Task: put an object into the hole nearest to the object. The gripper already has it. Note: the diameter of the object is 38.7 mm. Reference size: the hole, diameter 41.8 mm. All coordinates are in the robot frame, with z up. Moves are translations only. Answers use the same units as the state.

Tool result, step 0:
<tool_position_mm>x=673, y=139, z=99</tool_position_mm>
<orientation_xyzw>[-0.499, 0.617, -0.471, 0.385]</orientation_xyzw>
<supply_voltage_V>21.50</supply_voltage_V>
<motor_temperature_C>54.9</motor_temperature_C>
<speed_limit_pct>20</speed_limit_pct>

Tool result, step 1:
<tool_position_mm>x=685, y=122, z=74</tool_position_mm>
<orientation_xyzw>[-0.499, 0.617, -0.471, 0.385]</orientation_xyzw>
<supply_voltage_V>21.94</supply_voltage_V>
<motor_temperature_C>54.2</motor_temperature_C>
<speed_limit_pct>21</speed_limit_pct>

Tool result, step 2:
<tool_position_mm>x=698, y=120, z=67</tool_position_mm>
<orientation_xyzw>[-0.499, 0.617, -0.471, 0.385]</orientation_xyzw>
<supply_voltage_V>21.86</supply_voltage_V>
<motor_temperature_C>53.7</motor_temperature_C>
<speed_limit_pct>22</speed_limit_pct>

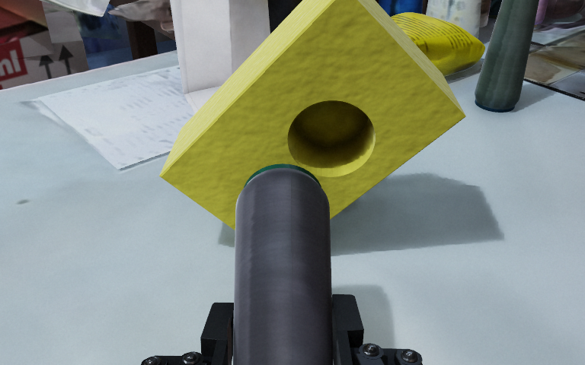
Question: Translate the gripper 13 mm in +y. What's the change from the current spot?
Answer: x=0, y=13, z=0

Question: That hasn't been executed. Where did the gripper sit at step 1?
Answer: x=685, y=122, z=74

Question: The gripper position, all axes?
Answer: x=698, y=120, z=67
